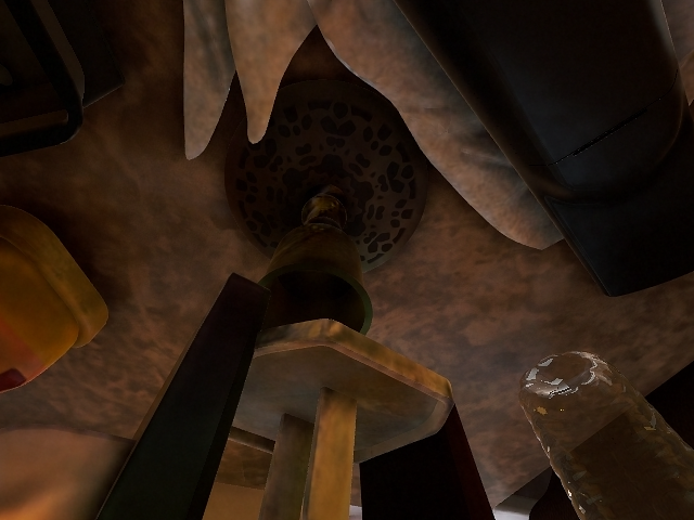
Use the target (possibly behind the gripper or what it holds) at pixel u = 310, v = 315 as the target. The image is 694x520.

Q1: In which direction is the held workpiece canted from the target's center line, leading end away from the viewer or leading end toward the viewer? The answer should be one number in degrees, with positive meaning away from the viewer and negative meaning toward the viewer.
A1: -10

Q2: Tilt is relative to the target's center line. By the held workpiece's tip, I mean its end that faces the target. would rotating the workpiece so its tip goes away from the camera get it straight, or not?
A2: yes

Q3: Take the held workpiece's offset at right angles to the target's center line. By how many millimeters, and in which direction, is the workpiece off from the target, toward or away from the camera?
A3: 2 mm toward the camera

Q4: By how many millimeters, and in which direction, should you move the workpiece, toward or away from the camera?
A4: 2 mm away from the camera

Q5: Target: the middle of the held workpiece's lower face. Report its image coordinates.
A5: (318, 399)

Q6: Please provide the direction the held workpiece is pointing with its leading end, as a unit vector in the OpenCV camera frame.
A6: [0.08, -0.64, 0.76]

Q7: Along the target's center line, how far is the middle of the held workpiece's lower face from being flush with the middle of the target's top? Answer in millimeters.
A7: 24 mm

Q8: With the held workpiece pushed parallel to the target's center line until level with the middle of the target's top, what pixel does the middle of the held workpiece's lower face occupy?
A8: (325, 310)

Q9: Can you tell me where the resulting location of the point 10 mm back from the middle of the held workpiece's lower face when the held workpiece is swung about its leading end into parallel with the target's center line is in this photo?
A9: (313, 461)
